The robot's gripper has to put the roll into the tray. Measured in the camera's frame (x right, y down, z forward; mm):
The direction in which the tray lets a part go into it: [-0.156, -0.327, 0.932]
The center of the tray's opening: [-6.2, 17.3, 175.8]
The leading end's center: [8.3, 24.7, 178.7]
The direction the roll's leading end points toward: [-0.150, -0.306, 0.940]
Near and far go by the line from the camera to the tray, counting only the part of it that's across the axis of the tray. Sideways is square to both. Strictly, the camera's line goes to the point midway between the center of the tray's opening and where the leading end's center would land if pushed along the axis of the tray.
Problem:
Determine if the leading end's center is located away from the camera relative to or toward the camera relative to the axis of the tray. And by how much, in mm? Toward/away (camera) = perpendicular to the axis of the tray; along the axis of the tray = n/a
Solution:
away, 12 mm
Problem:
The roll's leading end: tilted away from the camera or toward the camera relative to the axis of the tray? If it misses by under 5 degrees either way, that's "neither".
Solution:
neither
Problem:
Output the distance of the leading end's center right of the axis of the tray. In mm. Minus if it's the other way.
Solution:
+11
